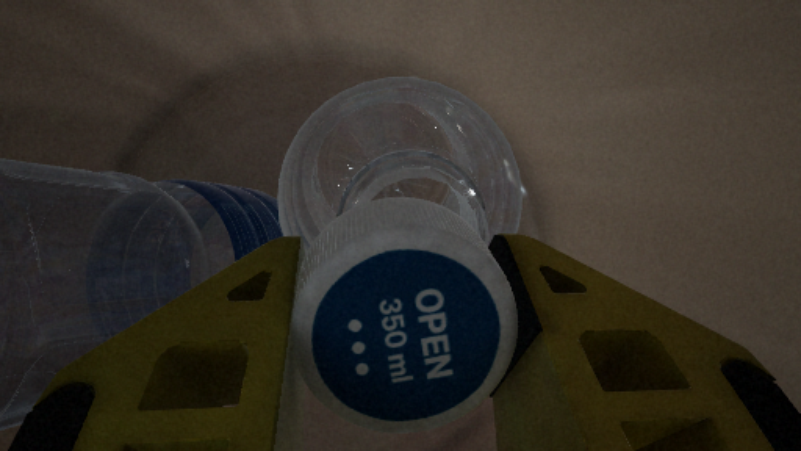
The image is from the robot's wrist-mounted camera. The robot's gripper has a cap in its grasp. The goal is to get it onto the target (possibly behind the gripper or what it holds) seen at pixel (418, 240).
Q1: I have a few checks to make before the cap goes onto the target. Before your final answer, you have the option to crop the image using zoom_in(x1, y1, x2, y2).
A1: zoom_in(210, 110, 530, 430)
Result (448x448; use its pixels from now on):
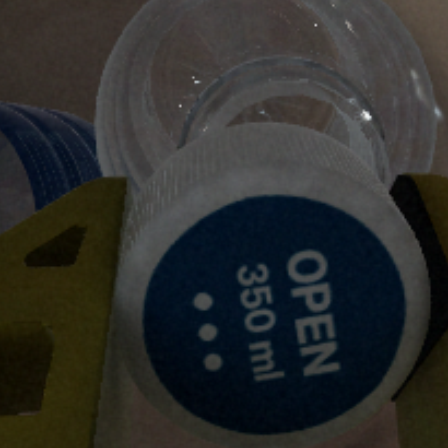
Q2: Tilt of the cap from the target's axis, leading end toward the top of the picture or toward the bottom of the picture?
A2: up
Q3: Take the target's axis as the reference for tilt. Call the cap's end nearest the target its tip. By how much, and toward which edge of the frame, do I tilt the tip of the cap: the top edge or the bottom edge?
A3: 7° toward the bottom edge
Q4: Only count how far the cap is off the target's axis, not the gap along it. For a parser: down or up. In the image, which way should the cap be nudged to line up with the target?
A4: up
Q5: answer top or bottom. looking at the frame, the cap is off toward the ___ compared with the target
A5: bottom
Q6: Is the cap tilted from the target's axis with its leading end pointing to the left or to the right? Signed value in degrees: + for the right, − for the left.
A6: -2
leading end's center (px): (262, 256)
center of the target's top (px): (291, 182)
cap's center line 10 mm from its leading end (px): (271, 297)
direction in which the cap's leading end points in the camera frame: [-0.09, -0.29, 0.95]
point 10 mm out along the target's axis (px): (299, 200)
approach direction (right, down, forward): [-0.06, -0.18, 0.98]
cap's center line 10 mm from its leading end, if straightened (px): (268, 286)
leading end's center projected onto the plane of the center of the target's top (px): (255, 221)
